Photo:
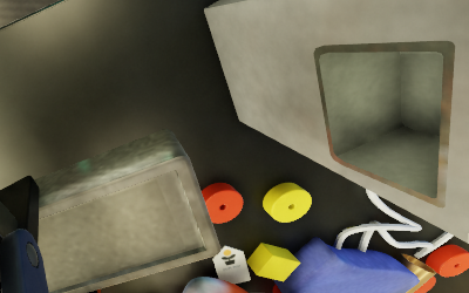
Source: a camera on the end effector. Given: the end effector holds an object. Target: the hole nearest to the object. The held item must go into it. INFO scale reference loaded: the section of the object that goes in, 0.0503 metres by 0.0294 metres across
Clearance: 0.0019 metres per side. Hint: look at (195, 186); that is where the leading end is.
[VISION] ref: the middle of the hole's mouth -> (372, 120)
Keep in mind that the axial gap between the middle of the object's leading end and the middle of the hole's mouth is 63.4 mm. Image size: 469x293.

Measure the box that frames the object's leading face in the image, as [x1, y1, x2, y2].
[171, 128, 221, 250]
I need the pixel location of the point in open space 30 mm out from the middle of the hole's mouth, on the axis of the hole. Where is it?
(288, 158)
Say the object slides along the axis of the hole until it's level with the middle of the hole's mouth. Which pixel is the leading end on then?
(358, 110)
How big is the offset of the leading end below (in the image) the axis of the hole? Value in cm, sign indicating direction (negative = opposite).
-0.48
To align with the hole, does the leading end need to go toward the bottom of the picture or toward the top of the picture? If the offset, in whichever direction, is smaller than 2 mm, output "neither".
Down
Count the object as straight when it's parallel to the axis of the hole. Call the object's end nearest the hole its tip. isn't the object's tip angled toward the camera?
yes
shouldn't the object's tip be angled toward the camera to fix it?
no
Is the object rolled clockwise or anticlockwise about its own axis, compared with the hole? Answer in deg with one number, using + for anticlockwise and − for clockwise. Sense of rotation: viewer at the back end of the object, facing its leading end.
1
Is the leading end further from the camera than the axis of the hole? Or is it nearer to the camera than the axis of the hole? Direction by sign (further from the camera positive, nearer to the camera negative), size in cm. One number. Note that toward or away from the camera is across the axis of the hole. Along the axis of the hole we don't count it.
0.13
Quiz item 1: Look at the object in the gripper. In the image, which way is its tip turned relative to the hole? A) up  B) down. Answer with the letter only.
B
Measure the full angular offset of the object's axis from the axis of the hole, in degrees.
8
